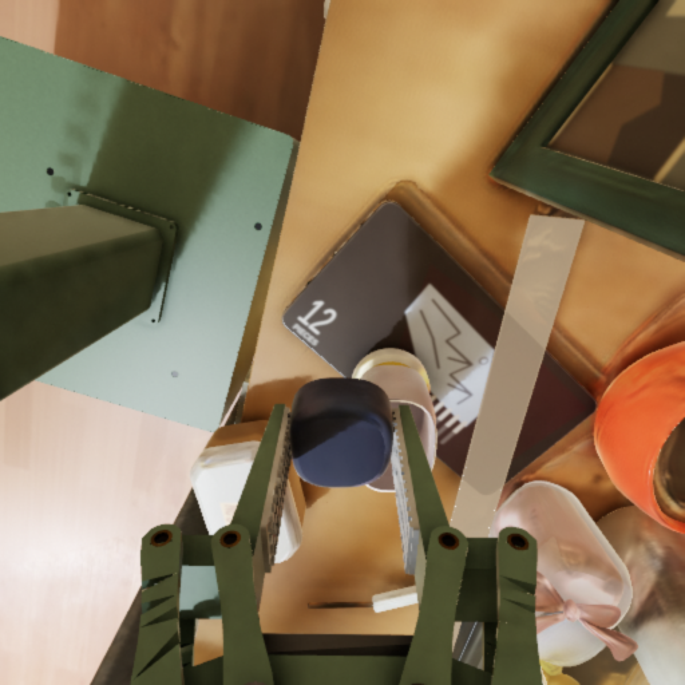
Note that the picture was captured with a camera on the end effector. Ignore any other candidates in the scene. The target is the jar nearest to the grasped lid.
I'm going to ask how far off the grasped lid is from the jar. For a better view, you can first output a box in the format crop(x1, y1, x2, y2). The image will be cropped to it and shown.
crop(170, 220, 470, 520)
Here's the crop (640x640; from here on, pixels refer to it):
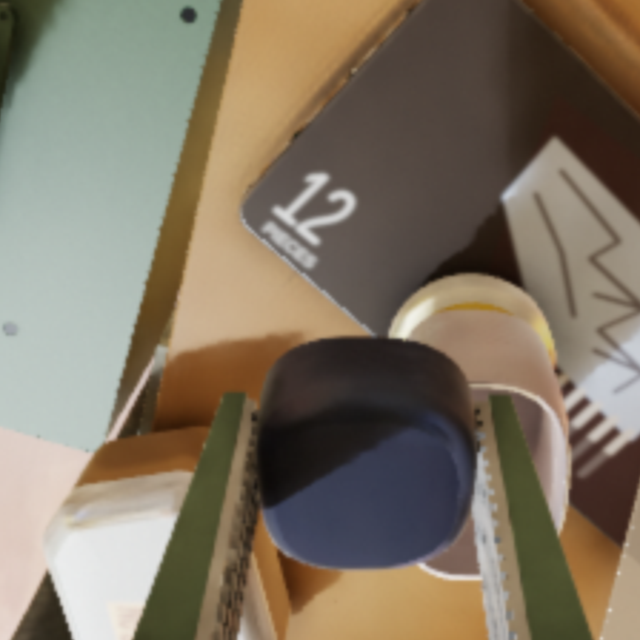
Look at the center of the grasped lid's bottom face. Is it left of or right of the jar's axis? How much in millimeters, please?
Left, 25.7 mm
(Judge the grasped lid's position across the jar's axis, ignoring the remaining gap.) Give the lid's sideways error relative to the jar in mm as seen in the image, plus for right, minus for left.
-25.7 mm
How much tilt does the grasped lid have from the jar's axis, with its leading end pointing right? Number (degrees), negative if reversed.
-0.7
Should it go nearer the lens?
No
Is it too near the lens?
Yes
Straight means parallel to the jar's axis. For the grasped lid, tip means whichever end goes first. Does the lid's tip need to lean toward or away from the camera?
It needs to lean away from the camera.
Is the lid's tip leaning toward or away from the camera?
It's leaning toward the camera.
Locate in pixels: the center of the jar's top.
(484, 484)
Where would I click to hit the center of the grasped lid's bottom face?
(367, 430)
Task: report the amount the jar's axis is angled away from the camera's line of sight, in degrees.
31.9°
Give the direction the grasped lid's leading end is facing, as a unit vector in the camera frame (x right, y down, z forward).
[-0.01, -0.68, 0.73]
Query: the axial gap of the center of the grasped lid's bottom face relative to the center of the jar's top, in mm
17.7 mm
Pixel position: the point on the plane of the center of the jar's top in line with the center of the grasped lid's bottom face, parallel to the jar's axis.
(370, 393)
